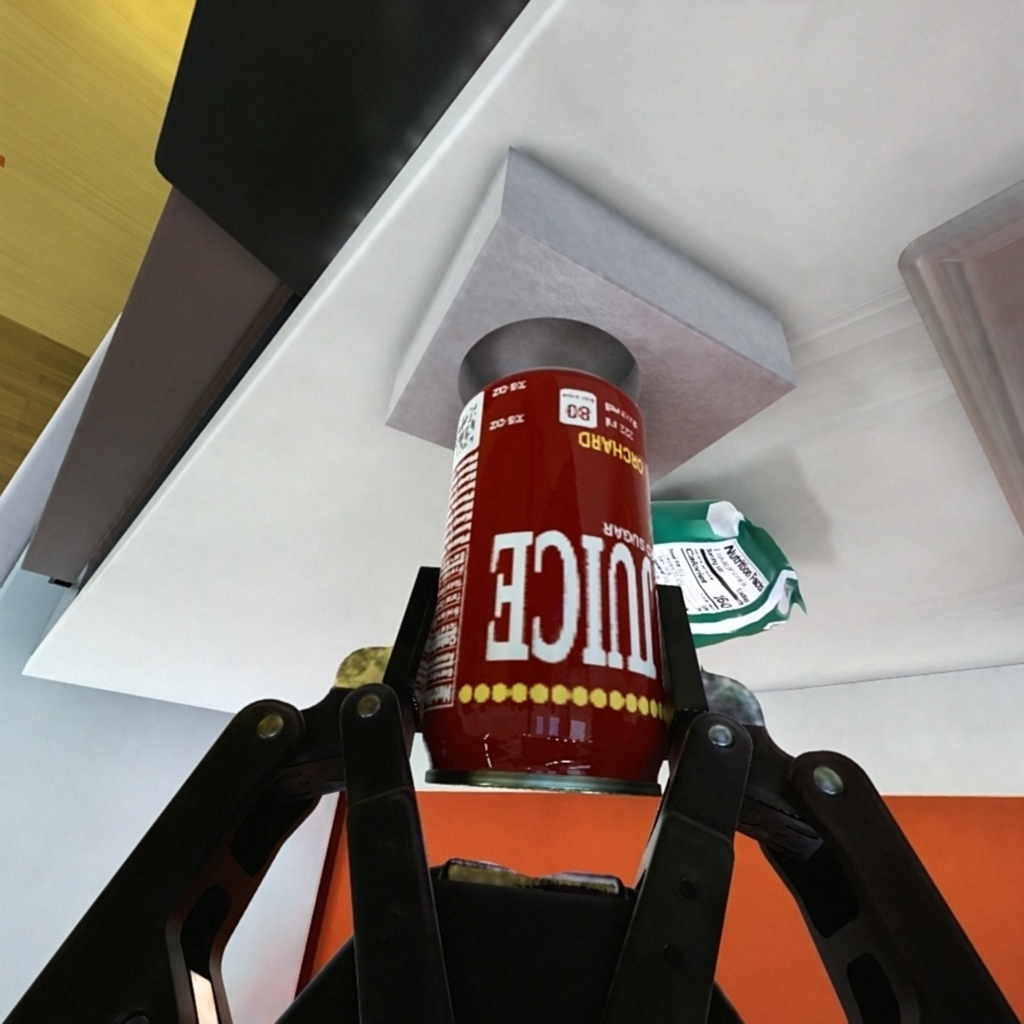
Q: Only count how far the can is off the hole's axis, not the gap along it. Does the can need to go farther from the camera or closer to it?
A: Closer to the camera, by 1.2 mm.

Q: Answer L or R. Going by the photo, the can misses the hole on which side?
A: R

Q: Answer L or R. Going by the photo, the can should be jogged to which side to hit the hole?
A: L

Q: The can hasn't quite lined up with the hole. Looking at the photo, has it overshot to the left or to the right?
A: It has overshot to the right.

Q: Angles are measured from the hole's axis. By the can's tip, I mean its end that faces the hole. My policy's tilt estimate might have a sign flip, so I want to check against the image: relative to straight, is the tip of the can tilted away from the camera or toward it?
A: The tip is tilted toward the camera.
